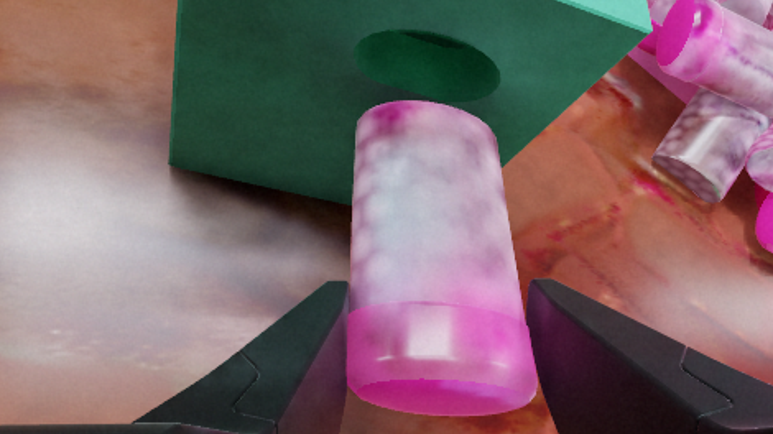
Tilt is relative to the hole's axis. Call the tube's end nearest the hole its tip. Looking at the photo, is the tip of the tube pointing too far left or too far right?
It's pointing too far left.

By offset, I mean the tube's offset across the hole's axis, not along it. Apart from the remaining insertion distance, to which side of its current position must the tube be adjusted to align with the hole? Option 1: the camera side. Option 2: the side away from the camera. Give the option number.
1

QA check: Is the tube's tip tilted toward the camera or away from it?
The tip is tilted 7° away from the camera.

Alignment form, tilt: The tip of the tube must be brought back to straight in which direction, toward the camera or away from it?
The tip must be brought back 7° toward the camera.

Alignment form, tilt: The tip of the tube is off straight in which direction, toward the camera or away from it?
The tip is off straight by 7° away from the camera.
